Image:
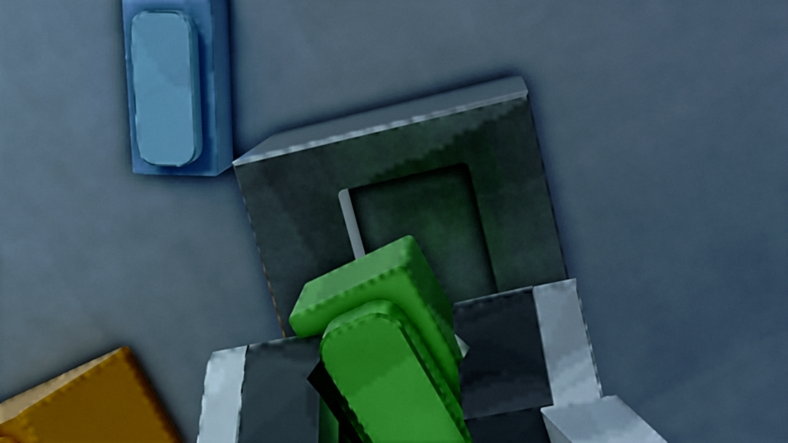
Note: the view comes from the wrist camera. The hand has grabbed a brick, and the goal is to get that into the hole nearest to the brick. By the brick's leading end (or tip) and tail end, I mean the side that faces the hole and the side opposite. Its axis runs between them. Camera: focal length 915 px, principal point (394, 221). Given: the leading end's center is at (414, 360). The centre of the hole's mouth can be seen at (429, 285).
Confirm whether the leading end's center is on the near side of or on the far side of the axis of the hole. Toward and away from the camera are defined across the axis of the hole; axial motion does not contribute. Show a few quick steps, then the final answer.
Leading end at (414, 360), hole at (429, 285)
Gap along the axis ≈ 25.7 mm
Pushed straight in, it lands at (426, 296)
Its miss has a component of 11.3 px to the far side
Scale that way ≈ 6.02 px/mm
Offset = 11.3 / 6.02 = 1.9 mm
Answer: Far side

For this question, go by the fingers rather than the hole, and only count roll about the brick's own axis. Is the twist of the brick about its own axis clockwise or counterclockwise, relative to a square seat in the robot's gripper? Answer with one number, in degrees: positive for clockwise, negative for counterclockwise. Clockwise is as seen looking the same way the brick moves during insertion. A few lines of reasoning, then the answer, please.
Across its leading end, its midline runs from (361, 383) to (469, 336)
Square in the fingers, that would run from (356, 371) to (474, 348)
So it's rolled about 13° counterclockwise
Answer: -13

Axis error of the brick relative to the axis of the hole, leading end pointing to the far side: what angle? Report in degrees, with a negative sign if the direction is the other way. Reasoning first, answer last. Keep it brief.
Leading end at (414, 360)
10 mm back along its center line: (407, 399)
If it were straight, that would be at (408, 392)
The difference has a component of 7.1 px to the far side
At about 7.63 px/mm, that's 7.1 / 7.63 = 0.9 mm
Its tail end leans asin(0.9 / 10) = 5° that way, so its leading end points to the near side
Answer: -5

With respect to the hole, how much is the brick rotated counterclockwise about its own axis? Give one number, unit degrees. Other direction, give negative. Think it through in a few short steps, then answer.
Across its leading end, its midline runs from (361, 383) to (469, 336)
Matched to the hole, that would run from (356, 370) to (474, 349)
So it's rolled about 14° counterclockwise
Answer: 14
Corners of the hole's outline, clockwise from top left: (337, 191), (467, 160), (518, 377), (394, 401)
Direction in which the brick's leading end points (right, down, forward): [0.11, -0.33, 0.94]
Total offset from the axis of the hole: 1.9 mm
